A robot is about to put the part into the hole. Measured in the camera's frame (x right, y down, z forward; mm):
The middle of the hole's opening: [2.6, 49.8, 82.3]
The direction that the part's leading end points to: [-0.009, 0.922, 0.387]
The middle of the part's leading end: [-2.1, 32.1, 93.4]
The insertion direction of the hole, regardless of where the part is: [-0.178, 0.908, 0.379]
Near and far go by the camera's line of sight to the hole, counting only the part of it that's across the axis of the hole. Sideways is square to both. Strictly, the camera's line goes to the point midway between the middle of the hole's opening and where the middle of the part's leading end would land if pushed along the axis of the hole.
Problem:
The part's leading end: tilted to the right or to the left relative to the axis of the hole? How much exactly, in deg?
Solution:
right, 10°

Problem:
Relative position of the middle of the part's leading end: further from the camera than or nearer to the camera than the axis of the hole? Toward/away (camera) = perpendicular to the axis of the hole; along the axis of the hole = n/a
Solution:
further

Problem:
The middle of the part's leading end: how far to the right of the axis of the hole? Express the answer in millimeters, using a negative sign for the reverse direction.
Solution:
-9.9
